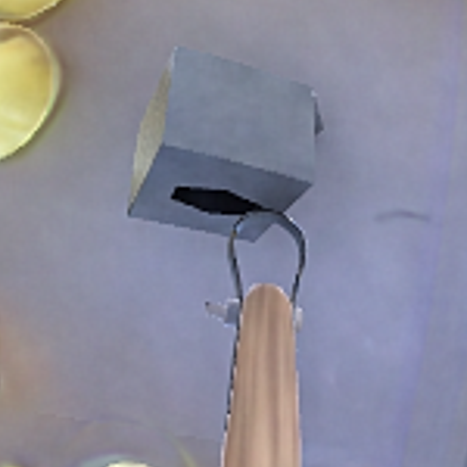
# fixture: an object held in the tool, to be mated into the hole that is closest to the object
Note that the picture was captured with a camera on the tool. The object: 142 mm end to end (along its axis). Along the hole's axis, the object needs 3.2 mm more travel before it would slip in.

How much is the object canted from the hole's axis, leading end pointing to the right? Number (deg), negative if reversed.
1
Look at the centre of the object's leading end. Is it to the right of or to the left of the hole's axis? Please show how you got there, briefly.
Leading end at (268, 213), hole at (216, 202)
Gap along the axis ≈ 3.2 mm
Pushed straight in, it lands at (268, 203)
Its miss has a component of 52.1 px to the right
Scale that way ≈ 3.94 px/mm
Offset = 52.1 / 3.94 = 13.2 mm
Answer: Right
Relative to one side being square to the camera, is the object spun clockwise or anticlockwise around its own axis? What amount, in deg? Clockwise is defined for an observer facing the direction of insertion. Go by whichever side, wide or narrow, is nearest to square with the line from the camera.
10° clockwise
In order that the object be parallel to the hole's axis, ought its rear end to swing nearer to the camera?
No
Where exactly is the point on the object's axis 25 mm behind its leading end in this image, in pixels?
(265, 297)
